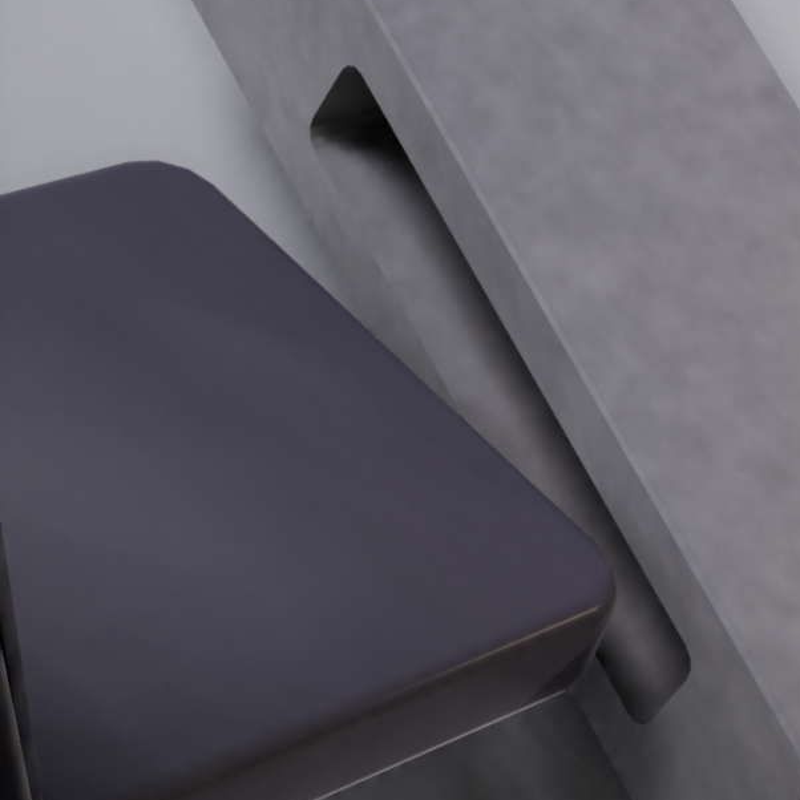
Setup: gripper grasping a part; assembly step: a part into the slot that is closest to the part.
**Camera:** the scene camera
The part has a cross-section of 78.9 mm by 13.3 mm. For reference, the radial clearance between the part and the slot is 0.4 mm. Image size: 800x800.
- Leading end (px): (388, 398)
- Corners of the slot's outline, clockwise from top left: (350, 55), (697, 666), (639, 734), (304, 131)
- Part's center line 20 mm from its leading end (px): (249, 446)
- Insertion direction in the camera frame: [0.77, -0.16, 0.62]
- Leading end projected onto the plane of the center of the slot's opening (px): (457, 381)

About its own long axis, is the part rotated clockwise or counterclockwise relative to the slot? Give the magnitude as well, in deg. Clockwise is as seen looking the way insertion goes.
Counterclockwise, 16°

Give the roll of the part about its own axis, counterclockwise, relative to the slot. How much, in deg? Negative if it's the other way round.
16

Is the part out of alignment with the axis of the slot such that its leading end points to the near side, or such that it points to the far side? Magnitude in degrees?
Far side, 8°

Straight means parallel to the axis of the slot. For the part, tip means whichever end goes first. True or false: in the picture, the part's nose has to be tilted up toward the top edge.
False

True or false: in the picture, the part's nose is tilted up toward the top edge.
True

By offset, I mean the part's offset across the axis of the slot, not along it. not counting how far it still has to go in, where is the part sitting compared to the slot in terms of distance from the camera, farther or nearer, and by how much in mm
farther, 6 mm

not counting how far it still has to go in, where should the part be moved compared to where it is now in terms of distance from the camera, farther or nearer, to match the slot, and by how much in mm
nearer, 6 mm
